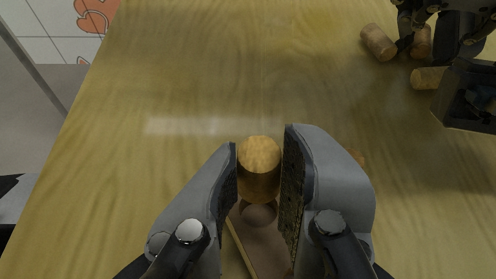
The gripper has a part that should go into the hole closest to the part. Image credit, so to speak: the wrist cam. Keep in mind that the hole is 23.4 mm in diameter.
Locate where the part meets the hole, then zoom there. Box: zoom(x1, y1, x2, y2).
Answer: zoom(180, 120, 320, 260)
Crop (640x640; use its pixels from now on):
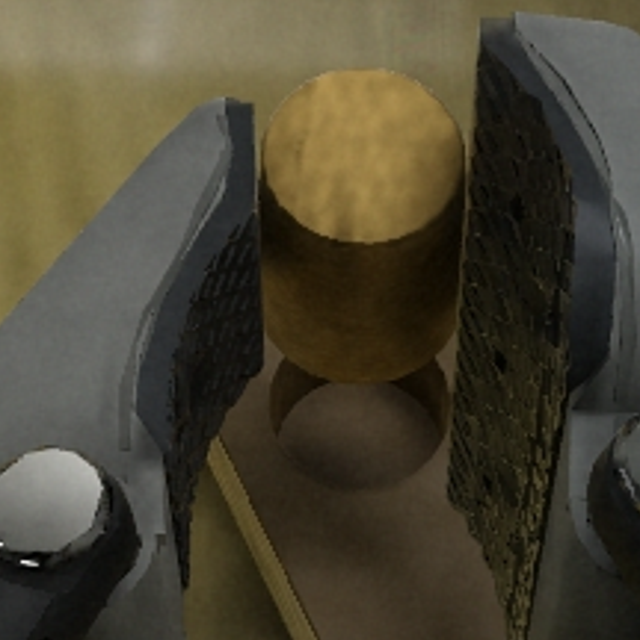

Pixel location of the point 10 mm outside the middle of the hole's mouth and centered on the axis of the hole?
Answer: (360, 367)

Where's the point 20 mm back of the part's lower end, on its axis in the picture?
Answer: (361, 202)

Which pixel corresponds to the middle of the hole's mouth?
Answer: (359, 401)

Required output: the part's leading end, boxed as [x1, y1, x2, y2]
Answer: [252, 188, 465, 387]

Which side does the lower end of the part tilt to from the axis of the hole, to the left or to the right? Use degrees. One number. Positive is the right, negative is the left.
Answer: 0

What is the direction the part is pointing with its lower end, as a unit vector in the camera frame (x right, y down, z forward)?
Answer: [0.02, 0.50, 0.86]

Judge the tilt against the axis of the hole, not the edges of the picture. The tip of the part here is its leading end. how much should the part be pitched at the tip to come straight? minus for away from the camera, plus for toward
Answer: +6°

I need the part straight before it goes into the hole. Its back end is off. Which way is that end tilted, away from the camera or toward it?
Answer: Toward the camera.

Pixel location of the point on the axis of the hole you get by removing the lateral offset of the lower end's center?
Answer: (361, 253)

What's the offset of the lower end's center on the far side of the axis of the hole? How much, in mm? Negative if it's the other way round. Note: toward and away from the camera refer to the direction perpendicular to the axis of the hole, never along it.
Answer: -3.7

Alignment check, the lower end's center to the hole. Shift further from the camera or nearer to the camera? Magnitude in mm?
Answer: 3.7 mm further

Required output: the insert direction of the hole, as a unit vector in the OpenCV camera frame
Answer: [0.02, 0.59, 0.80]

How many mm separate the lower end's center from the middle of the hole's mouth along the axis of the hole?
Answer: 38.2 mm

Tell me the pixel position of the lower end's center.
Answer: (359, 284)

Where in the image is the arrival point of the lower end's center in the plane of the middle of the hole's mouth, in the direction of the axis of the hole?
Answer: (357, 428)

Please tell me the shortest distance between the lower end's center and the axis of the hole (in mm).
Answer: 3.7
